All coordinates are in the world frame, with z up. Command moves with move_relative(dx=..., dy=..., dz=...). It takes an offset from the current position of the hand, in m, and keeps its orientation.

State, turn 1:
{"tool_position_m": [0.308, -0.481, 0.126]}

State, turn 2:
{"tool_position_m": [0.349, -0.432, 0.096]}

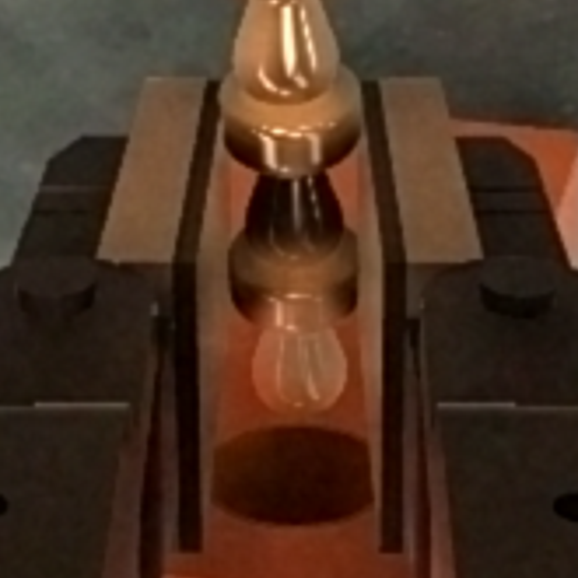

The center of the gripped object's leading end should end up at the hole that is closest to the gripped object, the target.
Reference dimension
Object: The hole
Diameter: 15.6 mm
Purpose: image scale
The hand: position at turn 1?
[0.308, -0.481, 0.126]
